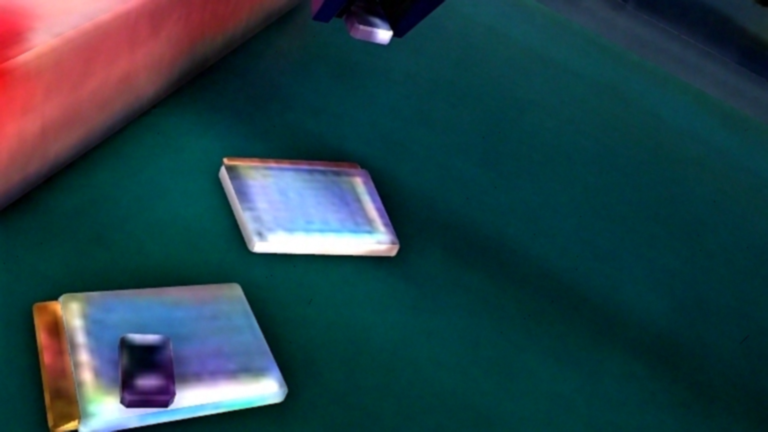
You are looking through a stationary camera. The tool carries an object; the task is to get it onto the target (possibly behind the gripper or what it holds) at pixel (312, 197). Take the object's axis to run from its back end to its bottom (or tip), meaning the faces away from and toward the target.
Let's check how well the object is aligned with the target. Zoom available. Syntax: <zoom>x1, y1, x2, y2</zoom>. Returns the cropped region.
<zoom>100, 0, 440, 340</zoom>
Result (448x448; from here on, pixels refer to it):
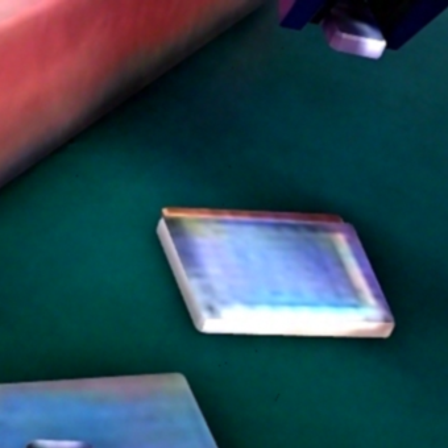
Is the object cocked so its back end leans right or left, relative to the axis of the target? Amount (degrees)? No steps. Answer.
0°
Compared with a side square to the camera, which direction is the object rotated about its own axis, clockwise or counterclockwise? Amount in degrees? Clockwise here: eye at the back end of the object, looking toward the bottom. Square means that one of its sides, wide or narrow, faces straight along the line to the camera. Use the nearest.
counterclockwise, 24°
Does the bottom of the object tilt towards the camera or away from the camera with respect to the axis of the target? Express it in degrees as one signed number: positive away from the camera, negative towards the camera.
0
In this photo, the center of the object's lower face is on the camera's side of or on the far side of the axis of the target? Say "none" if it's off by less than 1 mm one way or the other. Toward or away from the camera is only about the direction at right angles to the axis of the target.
far side
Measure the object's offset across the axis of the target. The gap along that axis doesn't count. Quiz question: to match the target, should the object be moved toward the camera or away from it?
Toward it
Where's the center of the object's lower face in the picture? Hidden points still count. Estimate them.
[346, 31]
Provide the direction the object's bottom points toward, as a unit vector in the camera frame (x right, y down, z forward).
[-0.36, 0.72, 0.59]
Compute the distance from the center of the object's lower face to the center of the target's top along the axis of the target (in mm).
43.7 mm
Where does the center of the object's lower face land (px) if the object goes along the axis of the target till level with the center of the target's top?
[264, 241]
